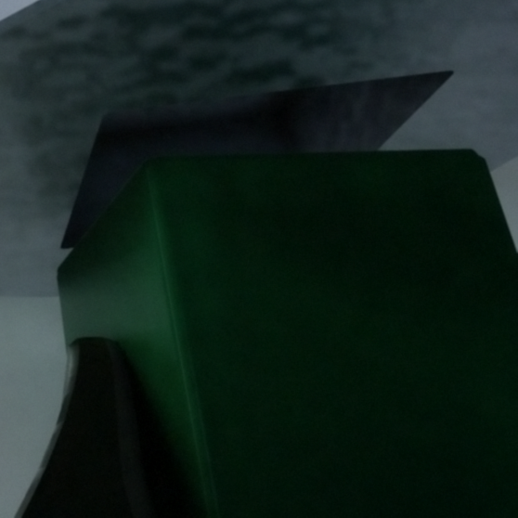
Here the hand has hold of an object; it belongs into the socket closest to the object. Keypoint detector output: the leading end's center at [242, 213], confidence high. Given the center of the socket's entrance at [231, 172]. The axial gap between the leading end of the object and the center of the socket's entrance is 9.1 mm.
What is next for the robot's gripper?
Tilt the object's rear end 5° right, pivoting on its leading end. Roll it 6° counterclockwise, as seen from its rear end. Shift the object 5 mm farther from the camera. Then guide it straight in.
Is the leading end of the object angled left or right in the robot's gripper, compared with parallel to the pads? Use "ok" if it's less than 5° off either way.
left
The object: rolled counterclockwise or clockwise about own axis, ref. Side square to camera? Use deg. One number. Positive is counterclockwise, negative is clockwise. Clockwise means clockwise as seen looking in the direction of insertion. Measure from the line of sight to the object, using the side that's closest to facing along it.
-28
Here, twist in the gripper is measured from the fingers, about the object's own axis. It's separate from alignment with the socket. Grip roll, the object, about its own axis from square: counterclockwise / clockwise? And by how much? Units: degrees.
9° clockwise
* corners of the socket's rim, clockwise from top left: [103, 112], [457, 69], [315, 211], [59, 249]
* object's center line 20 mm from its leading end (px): [270, 342]
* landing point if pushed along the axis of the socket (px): [226, 162]
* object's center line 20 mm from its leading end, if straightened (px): [281, 339]
